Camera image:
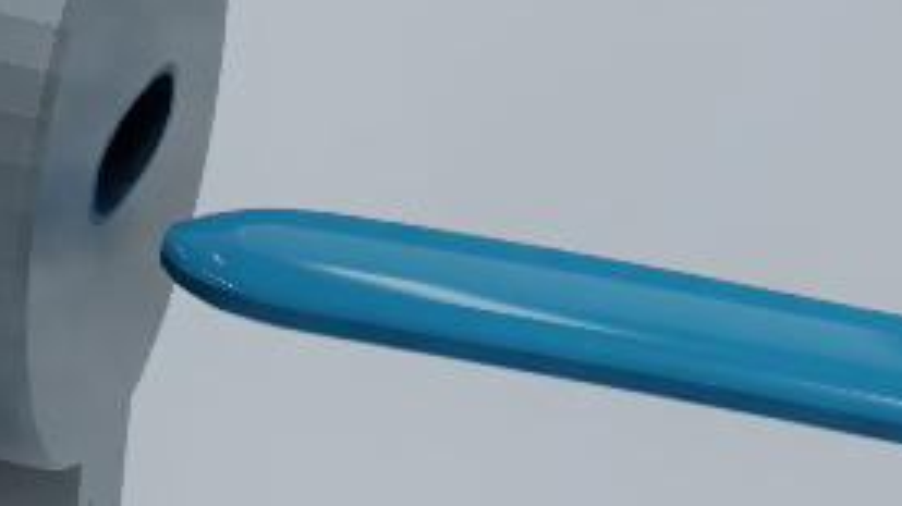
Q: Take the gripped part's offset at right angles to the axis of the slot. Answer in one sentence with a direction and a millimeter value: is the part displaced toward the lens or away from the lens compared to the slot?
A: It is displaced 1 mm away from the lens.
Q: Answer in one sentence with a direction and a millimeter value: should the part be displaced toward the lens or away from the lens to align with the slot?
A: It should be displaced 1 mm toward the lens.
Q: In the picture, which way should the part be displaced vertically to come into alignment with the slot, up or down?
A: Up
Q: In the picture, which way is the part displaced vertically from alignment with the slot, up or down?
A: Down
